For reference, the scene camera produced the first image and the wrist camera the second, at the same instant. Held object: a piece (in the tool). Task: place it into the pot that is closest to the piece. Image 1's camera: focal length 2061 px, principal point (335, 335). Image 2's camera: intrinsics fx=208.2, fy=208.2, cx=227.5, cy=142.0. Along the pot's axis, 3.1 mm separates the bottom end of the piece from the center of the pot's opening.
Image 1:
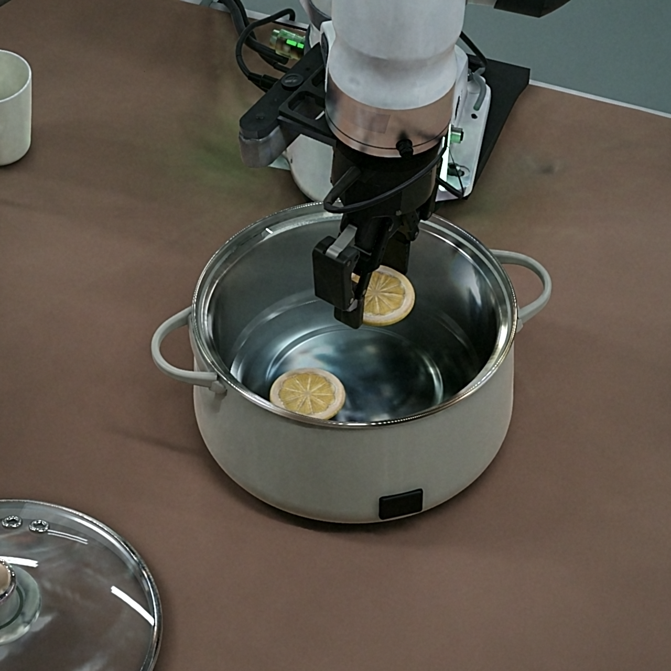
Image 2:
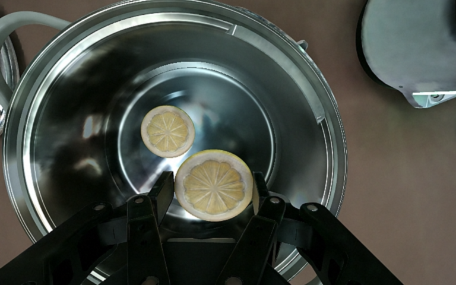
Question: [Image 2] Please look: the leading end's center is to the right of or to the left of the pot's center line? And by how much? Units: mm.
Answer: 23.8 mm right

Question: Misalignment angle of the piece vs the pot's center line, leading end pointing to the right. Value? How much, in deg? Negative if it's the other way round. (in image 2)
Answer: 0

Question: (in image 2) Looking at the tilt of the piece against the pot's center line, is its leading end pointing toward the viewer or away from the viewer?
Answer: toward

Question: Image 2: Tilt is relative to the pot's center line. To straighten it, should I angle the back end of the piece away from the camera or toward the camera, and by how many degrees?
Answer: Toward the camera, 5 degrees
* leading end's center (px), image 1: (374, 296)
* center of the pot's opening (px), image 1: (354, 316)
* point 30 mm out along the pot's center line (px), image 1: (354, 287)
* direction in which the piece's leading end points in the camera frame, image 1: [-0.06, 0.65, 0.75]
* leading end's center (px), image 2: (214, 185)
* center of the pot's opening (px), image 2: (184, 180)
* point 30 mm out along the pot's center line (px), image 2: (176, 199)
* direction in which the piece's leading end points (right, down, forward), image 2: [-0.01, -0.31, 0.95]
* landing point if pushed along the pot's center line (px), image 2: (214, 183)
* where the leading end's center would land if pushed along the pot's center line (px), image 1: (374, 299)

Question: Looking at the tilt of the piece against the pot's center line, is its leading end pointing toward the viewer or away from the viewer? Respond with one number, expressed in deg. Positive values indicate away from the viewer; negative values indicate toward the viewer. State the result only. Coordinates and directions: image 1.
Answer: 4

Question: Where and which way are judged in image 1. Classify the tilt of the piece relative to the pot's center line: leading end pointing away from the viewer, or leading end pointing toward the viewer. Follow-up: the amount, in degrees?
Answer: 4° away

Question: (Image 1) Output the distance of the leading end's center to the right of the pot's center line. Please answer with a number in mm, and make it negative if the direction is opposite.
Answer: 15.1

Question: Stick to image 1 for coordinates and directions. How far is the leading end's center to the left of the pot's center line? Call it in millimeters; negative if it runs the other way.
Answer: -15.1
